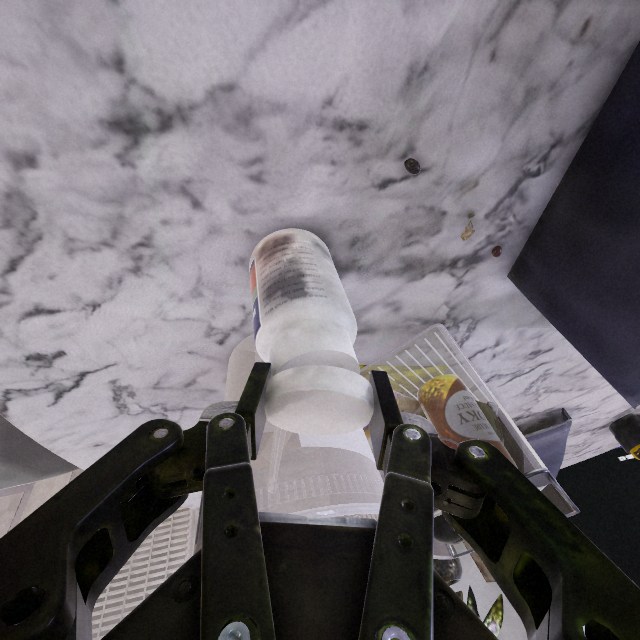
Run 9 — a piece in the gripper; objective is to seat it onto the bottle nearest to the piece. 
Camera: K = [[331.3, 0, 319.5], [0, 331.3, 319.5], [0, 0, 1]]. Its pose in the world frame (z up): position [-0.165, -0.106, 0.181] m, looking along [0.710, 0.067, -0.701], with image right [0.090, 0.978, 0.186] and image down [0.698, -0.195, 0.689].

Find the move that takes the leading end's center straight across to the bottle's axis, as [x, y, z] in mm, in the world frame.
[0.6, 0.0, 0.0]
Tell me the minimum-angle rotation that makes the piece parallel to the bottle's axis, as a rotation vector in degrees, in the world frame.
[-13, -5, 0]
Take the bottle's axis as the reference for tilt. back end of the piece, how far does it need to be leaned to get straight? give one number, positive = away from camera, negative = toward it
-5°
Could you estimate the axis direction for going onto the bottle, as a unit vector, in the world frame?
[0.00, 0.00, -1.00]
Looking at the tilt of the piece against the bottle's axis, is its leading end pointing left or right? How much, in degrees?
13 degrees right
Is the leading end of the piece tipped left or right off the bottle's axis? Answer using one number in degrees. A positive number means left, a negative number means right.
-13
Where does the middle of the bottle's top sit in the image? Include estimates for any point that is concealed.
(316, 380)
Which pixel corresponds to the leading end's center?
(319, 392)
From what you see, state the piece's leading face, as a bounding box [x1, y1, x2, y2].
[265, 364, 373, 414]
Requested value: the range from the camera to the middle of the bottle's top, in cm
15.3 cm
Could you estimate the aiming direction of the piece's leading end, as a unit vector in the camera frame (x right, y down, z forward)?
[0.03, -0.77, 0.63]
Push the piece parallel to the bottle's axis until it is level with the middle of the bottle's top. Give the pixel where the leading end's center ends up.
(316, 379)
